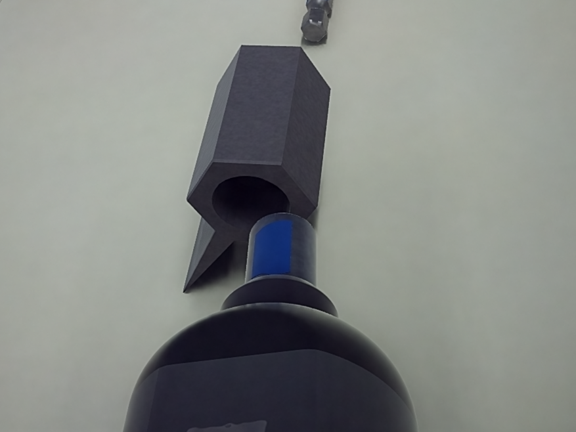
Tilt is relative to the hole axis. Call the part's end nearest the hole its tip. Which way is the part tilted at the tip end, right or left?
Left

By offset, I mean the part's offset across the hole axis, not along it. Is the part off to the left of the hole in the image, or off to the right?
It's off to the right.

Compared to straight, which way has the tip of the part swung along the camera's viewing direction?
Away from the camera

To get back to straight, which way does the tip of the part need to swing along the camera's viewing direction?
Toward the camera

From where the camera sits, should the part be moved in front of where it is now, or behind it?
behind

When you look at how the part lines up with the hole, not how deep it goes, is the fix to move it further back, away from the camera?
Yes
